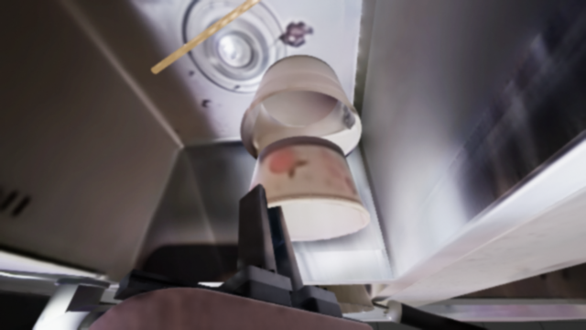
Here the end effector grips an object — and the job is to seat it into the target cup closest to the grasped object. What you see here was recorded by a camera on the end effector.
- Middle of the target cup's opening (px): (300, 139)
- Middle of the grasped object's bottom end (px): (301, 163)
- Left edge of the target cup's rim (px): (244, 140)
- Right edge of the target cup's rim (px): (357, 137)
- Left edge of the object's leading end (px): (257, 165)
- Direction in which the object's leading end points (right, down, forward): [-0.02, -0.85, 0.53]
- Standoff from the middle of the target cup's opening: 28 mm
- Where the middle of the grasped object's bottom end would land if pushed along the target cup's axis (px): (300, 143)
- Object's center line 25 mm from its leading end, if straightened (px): (301, 184)

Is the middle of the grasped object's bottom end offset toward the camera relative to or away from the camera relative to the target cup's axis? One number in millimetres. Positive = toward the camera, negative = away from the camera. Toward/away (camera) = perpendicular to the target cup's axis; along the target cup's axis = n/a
-8

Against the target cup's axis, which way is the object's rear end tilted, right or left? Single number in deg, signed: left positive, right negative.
-1

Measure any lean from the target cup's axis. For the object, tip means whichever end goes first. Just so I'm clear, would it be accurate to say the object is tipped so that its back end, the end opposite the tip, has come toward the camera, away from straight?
No

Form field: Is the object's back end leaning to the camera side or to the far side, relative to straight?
The back end leans 5° to the far side.
